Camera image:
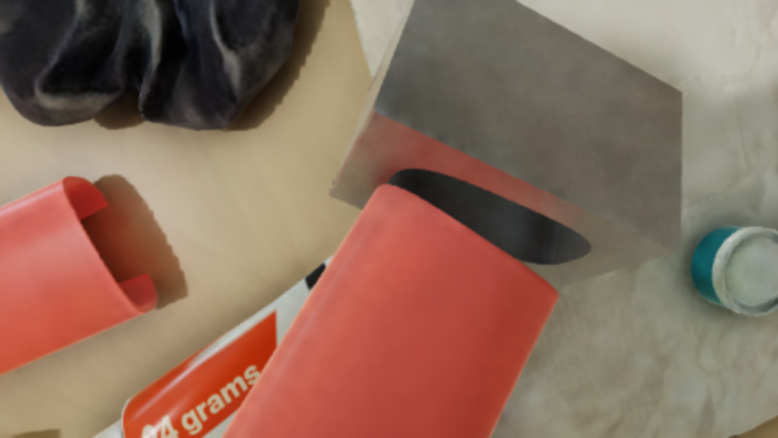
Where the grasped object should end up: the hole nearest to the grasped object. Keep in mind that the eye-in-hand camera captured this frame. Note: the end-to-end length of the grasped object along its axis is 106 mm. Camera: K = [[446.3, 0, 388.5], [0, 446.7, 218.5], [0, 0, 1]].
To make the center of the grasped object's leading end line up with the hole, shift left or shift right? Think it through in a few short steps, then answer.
Leading end at (464, 244), hole at (486, 220)
Gap along the axis ≈ 5.5 mm
Pushed straight in, it lands at (469, 221)
Its miss has a component of 16.1 px left
Scale that way ≈ 4.98 px/mm
Offset = 16.1 / 4.98 = 3.2 mm
Answer: Right
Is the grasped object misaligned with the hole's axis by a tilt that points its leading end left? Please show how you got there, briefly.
Leading end at (464, 244)
30 mm back along its center line: (388, 380)
If it were straight, that would be at (427, 397)
The difference has a component of 42.3 px left
At about 5.71 px/mm, that's 42.3 / 5.71 = 7.4 mm
Its tail end leans asin(7.4 / 30) = 14° that way, so its leading end points right
Answer: No
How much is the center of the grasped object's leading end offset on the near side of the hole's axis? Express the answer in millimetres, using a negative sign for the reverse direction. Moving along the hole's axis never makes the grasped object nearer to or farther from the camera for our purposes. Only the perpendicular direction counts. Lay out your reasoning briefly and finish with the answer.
Leading end at (464, 244), hole at (486, 220)
Gap along the axis ≈ 5.5 mm
Pushed straight in, it lands at (469, 221)
Its miss has a component of 4.0 px to the far side
Scale that way ≈ 2.27 px/mm
Offset = 4.0 / 2.27 = 1.8 mm
Answer: -1.8
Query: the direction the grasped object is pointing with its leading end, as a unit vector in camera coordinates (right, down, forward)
[0.51, -0.79, 0.34]
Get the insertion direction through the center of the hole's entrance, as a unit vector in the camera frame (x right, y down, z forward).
[0.28, -0.86, 0.42]
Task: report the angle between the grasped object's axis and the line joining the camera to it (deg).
68
